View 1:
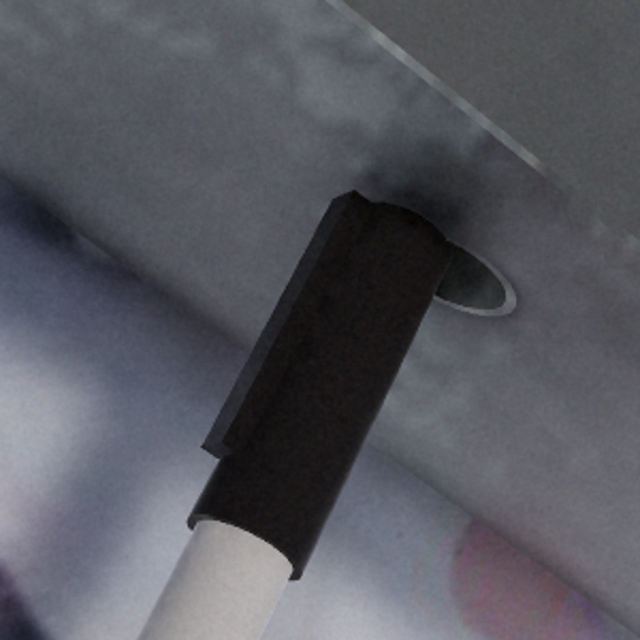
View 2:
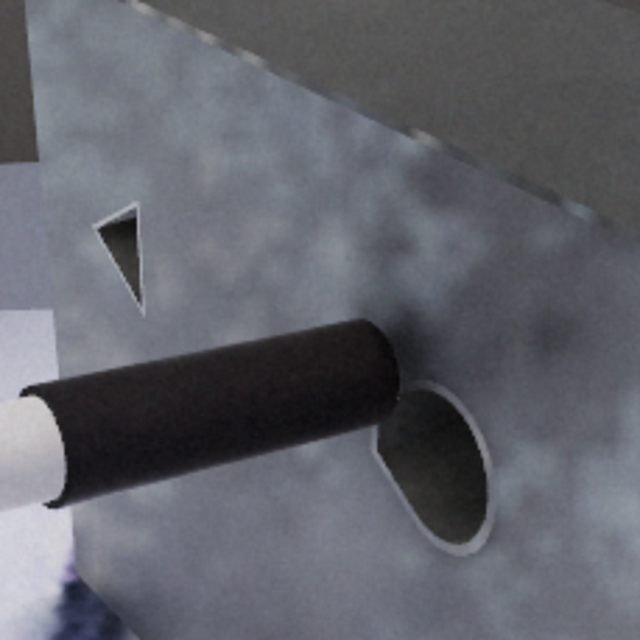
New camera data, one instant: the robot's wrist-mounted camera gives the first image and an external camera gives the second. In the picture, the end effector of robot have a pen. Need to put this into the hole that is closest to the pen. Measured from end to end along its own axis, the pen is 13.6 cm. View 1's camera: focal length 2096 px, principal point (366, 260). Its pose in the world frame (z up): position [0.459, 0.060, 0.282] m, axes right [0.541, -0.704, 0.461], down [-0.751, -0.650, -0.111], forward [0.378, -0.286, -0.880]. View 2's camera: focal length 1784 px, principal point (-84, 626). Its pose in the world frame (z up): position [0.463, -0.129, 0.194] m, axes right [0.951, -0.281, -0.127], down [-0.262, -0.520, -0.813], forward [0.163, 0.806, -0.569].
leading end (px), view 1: (397, 222)
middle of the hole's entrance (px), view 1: (429, 260)
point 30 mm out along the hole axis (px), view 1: (279, 527)
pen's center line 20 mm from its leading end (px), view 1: (305, 404)
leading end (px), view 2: (367, 366)
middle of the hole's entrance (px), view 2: (430, 462)
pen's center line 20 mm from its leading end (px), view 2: (177, 410)
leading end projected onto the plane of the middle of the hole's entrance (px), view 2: (385, 360)
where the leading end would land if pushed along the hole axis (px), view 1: (407, 205)
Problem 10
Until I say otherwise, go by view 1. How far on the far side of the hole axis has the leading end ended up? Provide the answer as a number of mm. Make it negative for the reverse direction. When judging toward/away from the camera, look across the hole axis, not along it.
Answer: -9
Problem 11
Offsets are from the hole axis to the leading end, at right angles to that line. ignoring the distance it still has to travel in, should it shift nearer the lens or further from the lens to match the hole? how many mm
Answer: further from the lens, 9 mm
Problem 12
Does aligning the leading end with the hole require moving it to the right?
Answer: yes
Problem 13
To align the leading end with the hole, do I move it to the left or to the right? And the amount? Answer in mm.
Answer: 4 mm right
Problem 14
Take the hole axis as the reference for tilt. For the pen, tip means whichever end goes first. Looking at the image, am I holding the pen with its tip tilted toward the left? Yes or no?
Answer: Yes
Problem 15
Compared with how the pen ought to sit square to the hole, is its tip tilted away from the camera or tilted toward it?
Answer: Away from the camera
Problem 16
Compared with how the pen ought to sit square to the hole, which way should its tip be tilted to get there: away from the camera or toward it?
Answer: Toward it
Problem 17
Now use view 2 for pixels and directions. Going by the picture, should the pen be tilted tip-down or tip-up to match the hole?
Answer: tip-up
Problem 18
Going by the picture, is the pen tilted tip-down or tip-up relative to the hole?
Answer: tip-down
